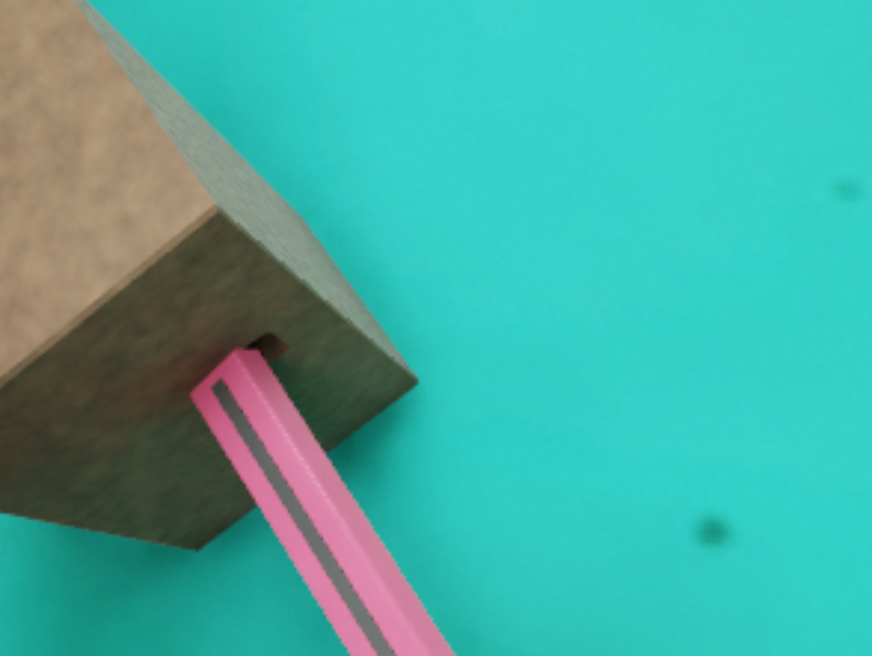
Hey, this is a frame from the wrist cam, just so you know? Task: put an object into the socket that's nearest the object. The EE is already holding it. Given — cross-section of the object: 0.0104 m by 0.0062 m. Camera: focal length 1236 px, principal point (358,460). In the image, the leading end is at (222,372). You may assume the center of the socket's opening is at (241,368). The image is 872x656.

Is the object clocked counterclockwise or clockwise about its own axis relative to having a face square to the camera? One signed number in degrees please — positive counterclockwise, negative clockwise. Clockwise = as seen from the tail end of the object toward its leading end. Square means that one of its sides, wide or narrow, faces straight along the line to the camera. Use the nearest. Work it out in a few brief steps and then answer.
Across its leading end, its midline runs from (199,394) to (245,349)
Square to the camera, that would run from (191,391) to (253,352)
So it's rolled about 30° counterclockwise
=> 30

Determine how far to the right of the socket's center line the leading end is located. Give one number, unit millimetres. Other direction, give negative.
-2.5

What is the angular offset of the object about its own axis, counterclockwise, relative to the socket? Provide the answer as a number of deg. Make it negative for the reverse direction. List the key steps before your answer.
Across its leading end, its midline runs from (199,394) to (245,349)
Matched to the socket, that would run from (193,393) to (251,350)
So it's rolled about 17° counterclockwise
=> 17

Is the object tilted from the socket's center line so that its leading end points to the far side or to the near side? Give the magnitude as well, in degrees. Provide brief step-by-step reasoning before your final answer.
If it were straight, the object would be seen about 66° from end-on
It's seen about 67° from end-on
Its tail end leans 67 - 66 = 1° to the far side, so its leading end points to the near side
=> Near side, 1°

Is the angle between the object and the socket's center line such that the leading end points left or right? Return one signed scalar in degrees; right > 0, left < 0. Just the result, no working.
1

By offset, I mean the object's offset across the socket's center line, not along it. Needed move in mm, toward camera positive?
-4.7 mm

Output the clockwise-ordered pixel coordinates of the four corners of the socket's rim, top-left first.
(188,391), (266,330), (291,347), (217,405)

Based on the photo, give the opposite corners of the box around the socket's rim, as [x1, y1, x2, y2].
[188, 330, 291, 405]

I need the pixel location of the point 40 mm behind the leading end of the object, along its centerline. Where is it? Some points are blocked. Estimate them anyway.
(370,606)

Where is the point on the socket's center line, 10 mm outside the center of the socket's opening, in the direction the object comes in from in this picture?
(276,422)

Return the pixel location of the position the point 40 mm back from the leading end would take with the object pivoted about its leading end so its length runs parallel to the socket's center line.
(374,602)

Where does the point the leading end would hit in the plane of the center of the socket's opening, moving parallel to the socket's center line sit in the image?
(219,367)
